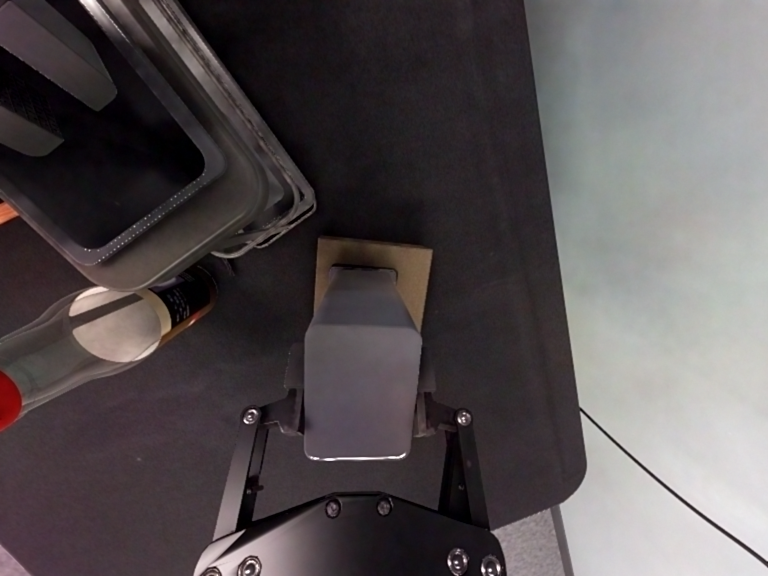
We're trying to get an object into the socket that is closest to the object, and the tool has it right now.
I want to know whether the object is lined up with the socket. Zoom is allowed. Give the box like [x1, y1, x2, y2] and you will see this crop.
[240, 210, 480, 450]
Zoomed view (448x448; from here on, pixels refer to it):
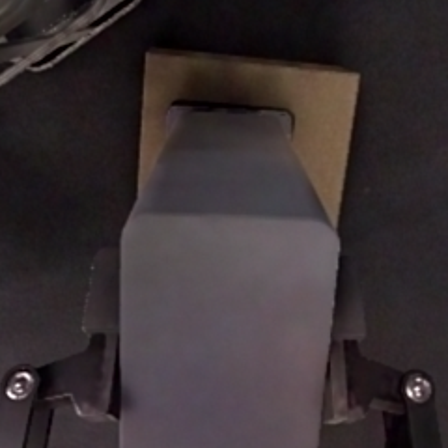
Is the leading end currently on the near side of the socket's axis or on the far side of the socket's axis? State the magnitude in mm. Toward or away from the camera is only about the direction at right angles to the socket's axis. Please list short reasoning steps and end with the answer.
Leading end at (226, 182), socket at (227, 178)
Gap along the axis ≈ 4.1 mm
Pushed straight in, it lands at (225, 179)
Its miss has a component of 0.4 px to the far side
Scale that way ≈ 2.21 px/mm
Offset = 0.4 / 2.21 = 0.2 mm
Final answer: 0.2 mm to the far side
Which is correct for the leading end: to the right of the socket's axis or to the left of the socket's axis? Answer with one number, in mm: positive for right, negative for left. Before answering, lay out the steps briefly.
Leading end at (226, 182), socket at (227, 178)
Gap along the axis ≈ 4.1 mm
Pushed straight in, it lands at (225, 179)
Its miss has a component of 1.5 px left
Scale that way ≈ 2.34 px/mm
Offset = 1.5 / 2.34 = 0.6 mm
Final answer: -0.6
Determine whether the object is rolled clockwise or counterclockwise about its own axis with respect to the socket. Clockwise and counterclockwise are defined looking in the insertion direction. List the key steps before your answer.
Across its leading end, its midline runs from (164, 179) to (286, 184)
Matched to the socket, that would run from (165, 177) to (286, 187)
So it's rolled about 3° counterclockwise
Final answer: counterclockwise
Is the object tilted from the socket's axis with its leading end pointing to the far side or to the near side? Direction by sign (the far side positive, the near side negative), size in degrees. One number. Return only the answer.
2
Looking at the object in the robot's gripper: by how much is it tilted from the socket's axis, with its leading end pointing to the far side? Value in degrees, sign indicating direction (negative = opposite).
2
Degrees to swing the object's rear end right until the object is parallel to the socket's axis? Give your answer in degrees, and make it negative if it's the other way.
3
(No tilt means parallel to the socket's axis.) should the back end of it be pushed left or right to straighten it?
right
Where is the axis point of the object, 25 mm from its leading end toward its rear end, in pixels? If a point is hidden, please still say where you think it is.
(226, 201)
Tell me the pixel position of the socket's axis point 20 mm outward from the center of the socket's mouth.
(230, 194)
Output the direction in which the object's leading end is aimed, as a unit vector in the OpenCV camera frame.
[-0.08, -0.22, 0.97]
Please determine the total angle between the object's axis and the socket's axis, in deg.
4
